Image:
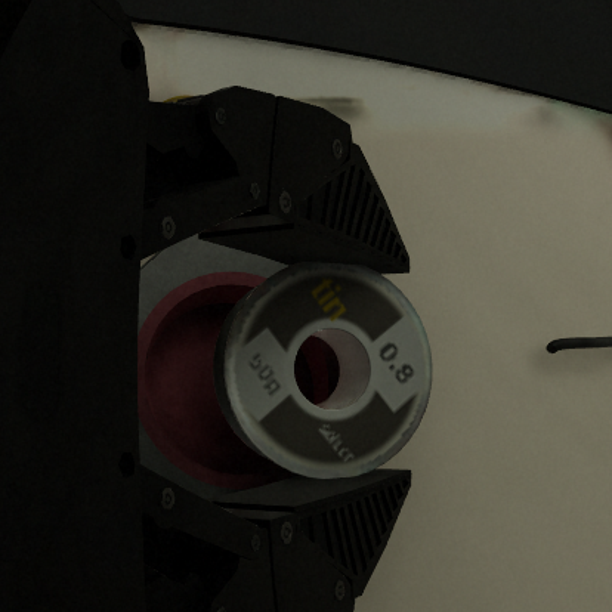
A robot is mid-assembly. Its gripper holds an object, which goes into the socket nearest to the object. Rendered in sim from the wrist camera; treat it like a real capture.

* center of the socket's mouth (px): (238,377)
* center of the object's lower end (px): (306,370)
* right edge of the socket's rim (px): (328,394)
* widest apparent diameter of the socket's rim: 193 px
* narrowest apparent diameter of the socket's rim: 180 px
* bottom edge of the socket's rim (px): (226,475)
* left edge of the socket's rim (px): (145,359)
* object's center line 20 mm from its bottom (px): (323,371)
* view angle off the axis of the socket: 15.9 degrees
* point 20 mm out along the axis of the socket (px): (249,360)
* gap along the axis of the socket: 10.4 mm

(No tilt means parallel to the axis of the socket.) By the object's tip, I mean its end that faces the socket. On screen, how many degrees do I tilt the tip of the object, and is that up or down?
13.9°, down

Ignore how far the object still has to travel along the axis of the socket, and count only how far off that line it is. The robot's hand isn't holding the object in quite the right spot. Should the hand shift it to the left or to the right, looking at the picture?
It should shift it to the left.

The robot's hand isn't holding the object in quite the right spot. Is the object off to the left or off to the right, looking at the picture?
It's off to the right.
